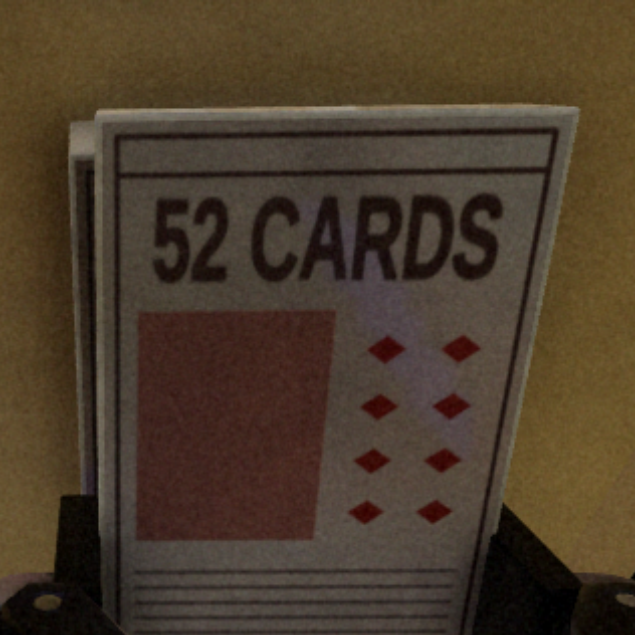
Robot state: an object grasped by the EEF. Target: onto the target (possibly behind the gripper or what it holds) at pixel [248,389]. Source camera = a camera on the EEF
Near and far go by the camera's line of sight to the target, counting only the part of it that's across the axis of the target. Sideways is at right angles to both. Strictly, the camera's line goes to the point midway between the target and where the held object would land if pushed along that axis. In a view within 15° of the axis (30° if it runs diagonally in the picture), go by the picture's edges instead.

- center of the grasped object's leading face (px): [286, 388]
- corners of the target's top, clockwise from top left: [65, 151], [479, 141], [379, 560], [82, 567]
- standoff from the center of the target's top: 12.8 mm
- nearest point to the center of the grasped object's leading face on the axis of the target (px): [258, 427]
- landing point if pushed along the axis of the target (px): [273, 351]
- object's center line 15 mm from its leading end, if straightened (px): [303, 438]

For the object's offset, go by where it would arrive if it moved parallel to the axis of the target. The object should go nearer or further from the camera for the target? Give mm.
Further, 6.3 mm.

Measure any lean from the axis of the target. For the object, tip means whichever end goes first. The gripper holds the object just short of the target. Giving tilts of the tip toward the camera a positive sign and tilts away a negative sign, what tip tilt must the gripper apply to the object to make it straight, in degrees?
+13.0°

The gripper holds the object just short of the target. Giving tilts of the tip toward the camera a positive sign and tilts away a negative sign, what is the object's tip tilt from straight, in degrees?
-13.0°

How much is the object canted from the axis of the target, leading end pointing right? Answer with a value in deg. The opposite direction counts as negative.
-3.7

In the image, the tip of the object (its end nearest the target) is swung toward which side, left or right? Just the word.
left

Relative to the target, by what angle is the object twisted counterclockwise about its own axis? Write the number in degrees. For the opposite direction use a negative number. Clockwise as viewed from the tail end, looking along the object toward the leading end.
-0.5
